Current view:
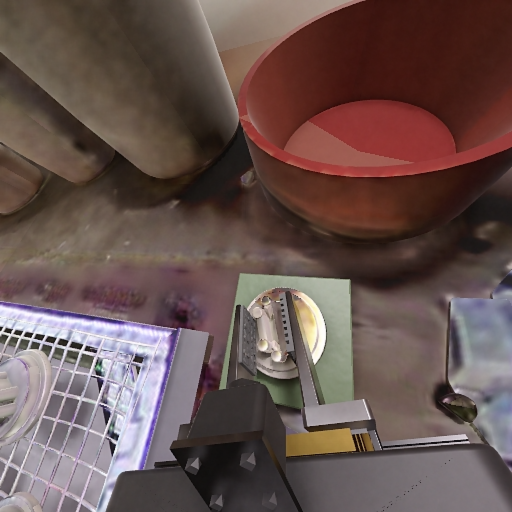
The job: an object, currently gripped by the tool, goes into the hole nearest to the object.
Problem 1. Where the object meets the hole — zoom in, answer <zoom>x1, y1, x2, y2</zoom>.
<zoom>190, 270, 380, 460</zoom>
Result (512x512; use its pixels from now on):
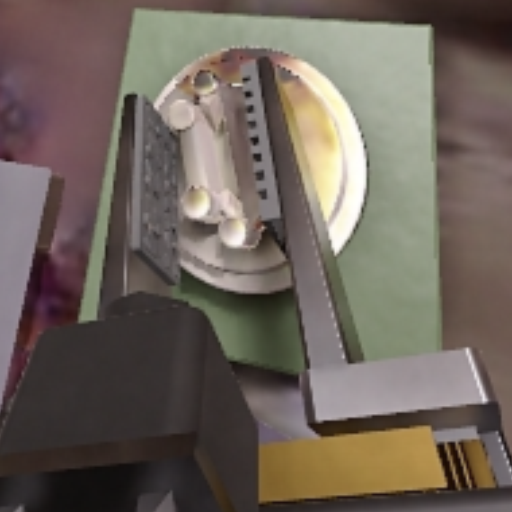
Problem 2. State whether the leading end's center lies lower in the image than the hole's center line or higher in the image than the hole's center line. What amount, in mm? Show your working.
Leading end at (247, 161), hole at (252, 161)
Gap along the axis ≈ 14.5 mm
Pushed straight in, it lands at (253, 165)
Its miss has a component of 3.3 px toward the bottom of the picture
Scale that way ≈ 3.32 px/mm
Offset = 3.3 / 3.32 = 1.0 mm
=> 1.0 mm lower
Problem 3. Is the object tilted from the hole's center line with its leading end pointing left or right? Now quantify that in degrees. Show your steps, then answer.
Leading end at (247, 161)
20 mm back along its center line: (229, 152)
If it were straight, that would be at (236, 154)
The difference has a component of 6.6 px left
At about 3.73 px/mm, that's 6.6 / 3.73 = 1.8 mm
Its rear end leans asin(1.8 / 20) = 5° that way, so its leading end points right
=> 5° right
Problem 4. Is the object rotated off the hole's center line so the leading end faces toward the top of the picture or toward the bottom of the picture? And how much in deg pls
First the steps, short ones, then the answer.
Leading end at (247, 161)
20 mm back along its center line: (229, 152)
If it were straight, that would be at (236, 154)
The difference has a component of 1.7 px toward the top of the picture
At about 3.96 px/mm, that's 1.7 / 3.96 = 0.4 mm
Its rear end leans asin(0.4 / 20) = 1° that way, so its leading end points toward the bottom of the picture
=> 1° down
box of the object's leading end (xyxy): [142, 50, 366, 292]
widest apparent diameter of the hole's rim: 237 px
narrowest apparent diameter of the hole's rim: 220 px
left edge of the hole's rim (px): (147, 164)
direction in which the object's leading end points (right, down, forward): [0.34, 0.41, 0.85]
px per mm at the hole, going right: 3.1
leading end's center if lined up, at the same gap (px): (246, 157)
